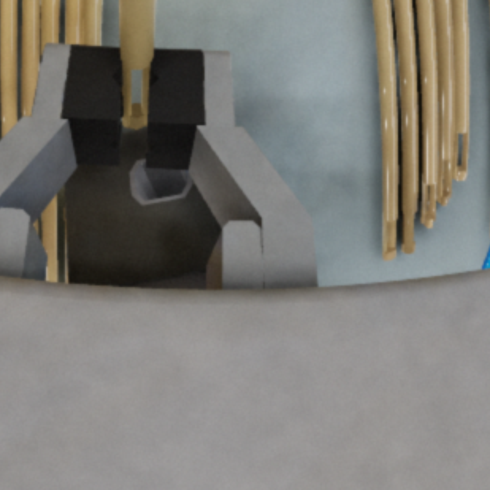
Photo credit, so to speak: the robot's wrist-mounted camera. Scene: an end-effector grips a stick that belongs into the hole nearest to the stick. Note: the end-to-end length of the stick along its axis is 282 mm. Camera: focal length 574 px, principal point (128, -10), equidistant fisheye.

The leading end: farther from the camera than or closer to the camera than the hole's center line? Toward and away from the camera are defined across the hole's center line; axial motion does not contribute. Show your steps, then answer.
Leading end at (136, 122), hole at (160, 178)
Gap along the axis ≈ 15.4 mm
Pushed straight in, it lands at (150, 155)
Its miss has a component of 24.8 px farther from the camera
Scale that way ≈ 3.82 px/mm
Offset = 24.8 / 3.82 = 6.5 mm
So: Farther
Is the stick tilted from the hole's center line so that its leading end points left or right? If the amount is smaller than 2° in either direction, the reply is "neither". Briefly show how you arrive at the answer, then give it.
Leading end at (136, 122)
30 mm back along its center line: (137, 27)
If it were straight, that would be at (96, 31)
The difference has a component of 38.9 px right
At about 5.94 px/mm, that's 38.9 / 5.94 = 6.5 mm
Its back end leans asin(6.5 / 30) = 13° that way, so its leading end points left
So: Left
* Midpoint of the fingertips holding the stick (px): (137, 60)
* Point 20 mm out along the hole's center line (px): (141, 135)
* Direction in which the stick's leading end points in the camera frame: [0.00, 0.71, 0.71]
